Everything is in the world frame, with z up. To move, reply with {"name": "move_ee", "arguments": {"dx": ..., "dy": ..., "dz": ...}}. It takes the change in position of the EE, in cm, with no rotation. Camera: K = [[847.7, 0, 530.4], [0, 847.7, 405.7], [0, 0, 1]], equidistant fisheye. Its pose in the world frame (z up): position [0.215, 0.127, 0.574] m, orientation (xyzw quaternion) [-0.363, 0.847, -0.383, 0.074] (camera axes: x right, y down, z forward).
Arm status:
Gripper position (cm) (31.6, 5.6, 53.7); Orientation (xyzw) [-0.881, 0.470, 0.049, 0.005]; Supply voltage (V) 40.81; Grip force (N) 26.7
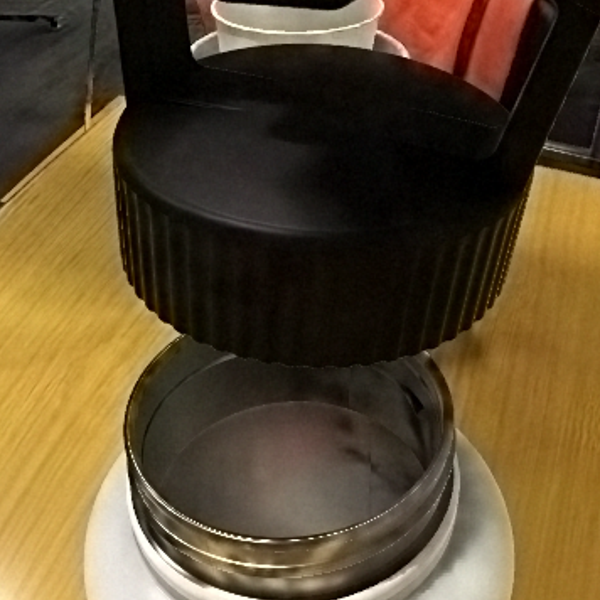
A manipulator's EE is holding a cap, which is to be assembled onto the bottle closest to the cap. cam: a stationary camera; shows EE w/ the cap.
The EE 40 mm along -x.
{"name": "move_ee", "arguments": {"dx": -4.0, "dy": 0.0, "dz": 0.0}}
